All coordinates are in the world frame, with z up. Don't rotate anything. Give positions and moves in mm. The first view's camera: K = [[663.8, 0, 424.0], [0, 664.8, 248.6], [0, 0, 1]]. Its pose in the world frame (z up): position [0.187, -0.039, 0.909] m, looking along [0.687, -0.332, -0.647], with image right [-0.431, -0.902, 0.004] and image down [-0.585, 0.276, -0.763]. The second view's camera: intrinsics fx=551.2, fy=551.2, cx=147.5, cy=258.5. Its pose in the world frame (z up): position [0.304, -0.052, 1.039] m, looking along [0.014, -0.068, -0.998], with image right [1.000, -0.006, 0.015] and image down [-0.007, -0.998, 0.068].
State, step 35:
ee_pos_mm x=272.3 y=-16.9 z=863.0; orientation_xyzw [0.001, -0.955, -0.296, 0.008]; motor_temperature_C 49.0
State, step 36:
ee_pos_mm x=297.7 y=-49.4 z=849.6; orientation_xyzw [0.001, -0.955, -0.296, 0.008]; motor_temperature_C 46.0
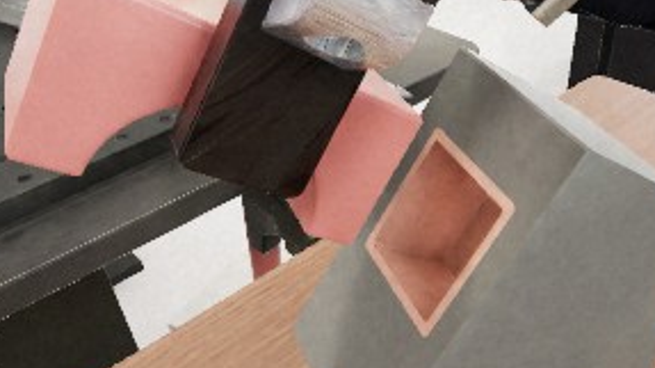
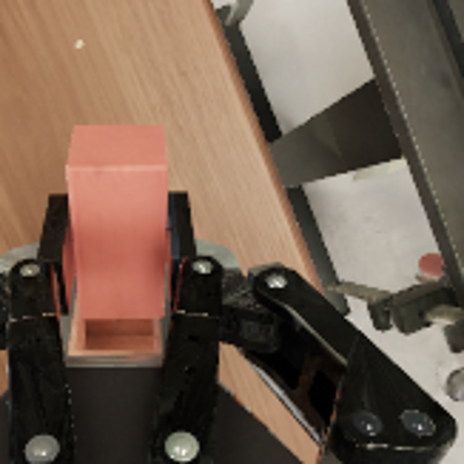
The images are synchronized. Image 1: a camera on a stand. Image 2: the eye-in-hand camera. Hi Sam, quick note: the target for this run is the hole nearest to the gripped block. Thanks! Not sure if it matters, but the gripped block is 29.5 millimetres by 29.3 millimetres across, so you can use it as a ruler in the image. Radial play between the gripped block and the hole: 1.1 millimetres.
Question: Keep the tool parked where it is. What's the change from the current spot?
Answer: x=0.0 y=0.0 z=0.0
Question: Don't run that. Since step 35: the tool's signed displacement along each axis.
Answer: x=25.4 y=-32.5 z=-13.4
